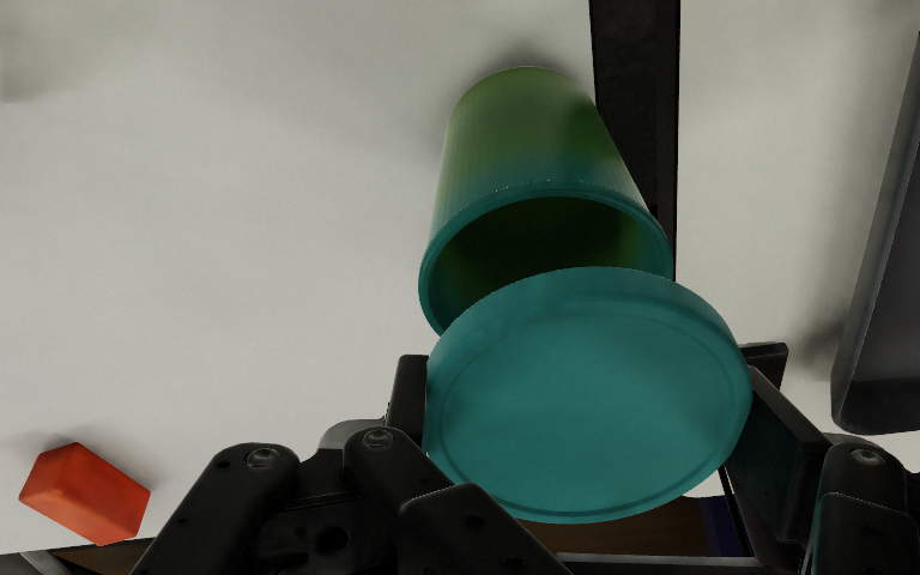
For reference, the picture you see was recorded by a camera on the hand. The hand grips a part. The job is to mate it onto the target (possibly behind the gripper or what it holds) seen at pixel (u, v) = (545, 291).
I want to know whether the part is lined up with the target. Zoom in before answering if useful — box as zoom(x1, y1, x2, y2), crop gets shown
zoom(300, 35, 840, 575)
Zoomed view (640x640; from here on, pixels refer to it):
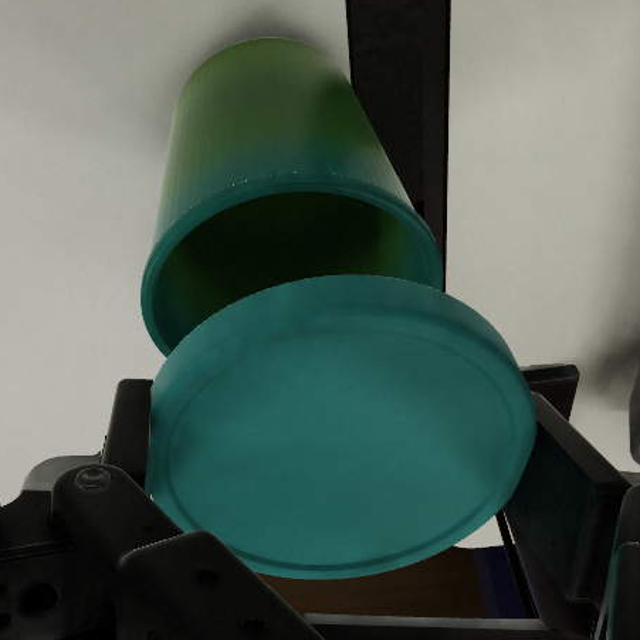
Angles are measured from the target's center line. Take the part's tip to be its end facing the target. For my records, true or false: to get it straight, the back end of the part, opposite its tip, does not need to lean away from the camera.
False
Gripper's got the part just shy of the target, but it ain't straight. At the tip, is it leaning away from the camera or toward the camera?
Away
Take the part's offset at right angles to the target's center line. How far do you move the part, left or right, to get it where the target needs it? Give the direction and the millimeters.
4 mm left
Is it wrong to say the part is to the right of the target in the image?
No
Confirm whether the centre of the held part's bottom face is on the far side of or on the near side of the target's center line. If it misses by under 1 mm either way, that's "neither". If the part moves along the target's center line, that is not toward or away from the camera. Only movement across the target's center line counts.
Far side
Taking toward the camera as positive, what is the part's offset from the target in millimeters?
-3 mm
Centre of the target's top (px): (291, 304)
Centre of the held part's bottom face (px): (330, 426)
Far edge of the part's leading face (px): (347, 540)
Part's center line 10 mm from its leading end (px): (337, 465)
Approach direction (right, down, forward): [-0.02, -0.70, 0.72]
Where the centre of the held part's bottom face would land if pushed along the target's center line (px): (309, 309)
